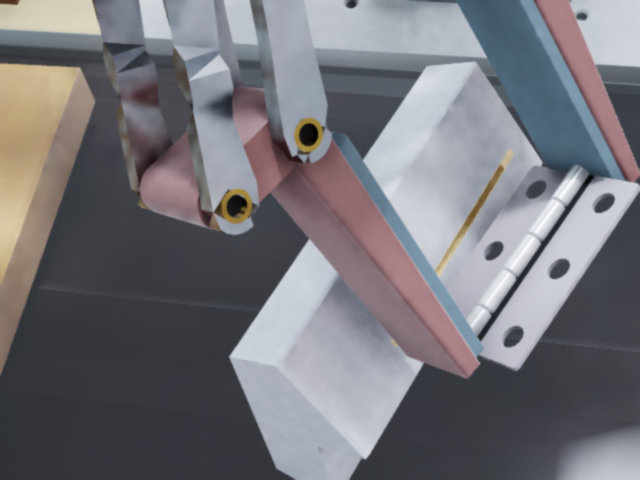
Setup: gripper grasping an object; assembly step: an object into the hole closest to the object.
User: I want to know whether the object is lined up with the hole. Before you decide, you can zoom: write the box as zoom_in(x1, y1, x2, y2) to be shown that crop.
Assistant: zoom_in(300, 120, 640, 460)
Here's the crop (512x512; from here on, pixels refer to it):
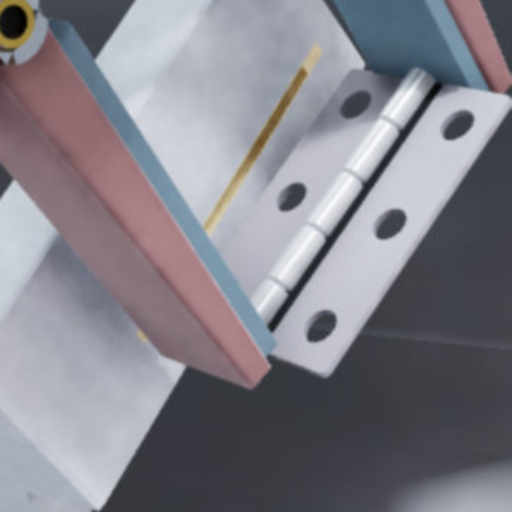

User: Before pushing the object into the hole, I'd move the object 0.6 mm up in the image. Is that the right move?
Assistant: No. Tilt the object's back end 7.9° up in the image and 7.5° farther from the camera, pivoting on its leading end. Turn it 4.3° clockwise, as seen from its back end. Then make that move, and slide it straight in.

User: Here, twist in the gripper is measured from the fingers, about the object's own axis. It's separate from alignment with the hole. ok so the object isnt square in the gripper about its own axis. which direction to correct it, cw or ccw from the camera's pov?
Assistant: cw

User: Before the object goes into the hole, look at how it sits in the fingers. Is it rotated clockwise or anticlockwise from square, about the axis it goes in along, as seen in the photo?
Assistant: It's rotated anticlockwise from square.
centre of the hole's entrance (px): (233, 186)
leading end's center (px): (267, 192)
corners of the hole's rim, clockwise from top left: (302, 65), (308, 74), (160, 315), (153, 307)
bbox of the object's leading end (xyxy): [175, 67, 355, 321]
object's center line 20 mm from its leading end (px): (356, 216)
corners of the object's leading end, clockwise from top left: (351, 67), (355, 71), (179, 321), (175, 317)
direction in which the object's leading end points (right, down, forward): [-0.54, -0.17, 0.82]
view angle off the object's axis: 42.0°
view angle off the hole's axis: 47.9°
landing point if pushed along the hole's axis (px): (235, 190)
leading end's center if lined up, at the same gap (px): (265, 188)
